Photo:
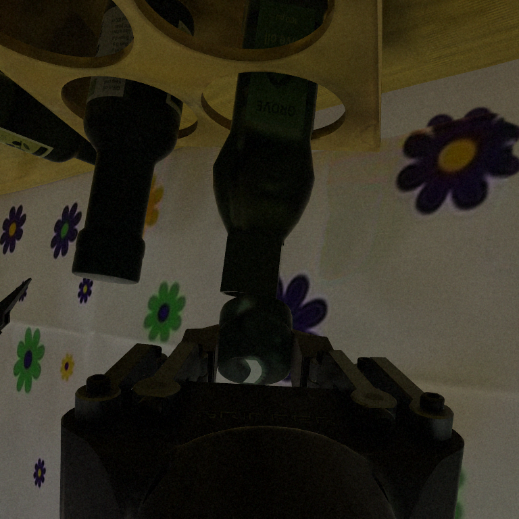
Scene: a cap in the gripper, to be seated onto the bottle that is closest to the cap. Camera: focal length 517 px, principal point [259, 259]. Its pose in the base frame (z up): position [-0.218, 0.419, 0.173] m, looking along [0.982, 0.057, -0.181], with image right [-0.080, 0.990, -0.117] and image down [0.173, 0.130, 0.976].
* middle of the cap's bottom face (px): [256, 311]
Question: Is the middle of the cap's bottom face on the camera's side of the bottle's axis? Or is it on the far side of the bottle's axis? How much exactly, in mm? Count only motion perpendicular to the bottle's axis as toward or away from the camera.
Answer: Can't tell exactly from this view: probably between 14.0 mm to the camera's side and 3.0 mm to the far side. I'd look again from closer, or from another side.
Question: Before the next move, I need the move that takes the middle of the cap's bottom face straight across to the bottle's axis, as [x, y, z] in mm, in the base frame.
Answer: [0.6, -4.0, 0.0]
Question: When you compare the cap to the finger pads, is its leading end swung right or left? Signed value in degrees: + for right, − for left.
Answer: 0
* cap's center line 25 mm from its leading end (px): [254, 363]
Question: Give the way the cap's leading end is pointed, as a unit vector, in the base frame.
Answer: [0.45, -0.04, -0.89]
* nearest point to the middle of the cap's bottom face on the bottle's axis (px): [247, 310]
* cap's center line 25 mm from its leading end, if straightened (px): [249, 369]
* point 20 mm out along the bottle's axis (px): [243, 341]
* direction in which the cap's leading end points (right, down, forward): [0.03, -0.80, 0.60]
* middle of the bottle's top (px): [249, 296]
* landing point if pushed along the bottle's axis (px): [257, 297]
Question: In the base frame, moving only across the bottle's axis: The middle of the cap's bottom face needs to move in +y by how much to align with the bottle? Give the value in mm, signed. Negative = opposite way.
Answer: -4.0
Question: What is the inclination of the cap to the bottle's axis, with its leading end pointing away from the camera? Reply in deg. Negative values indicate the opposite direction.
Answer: 26
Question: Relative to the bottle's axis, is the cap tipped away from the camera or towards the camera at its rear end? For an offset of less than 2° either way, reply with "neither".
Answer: towards
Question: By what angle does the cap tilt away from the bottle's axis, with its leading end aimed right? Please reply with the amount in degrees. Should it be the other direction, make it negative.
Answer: -4
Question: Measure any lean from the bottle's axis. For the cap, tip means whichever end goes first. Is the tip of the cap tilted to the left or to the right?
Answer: The tip is tilted to the left.
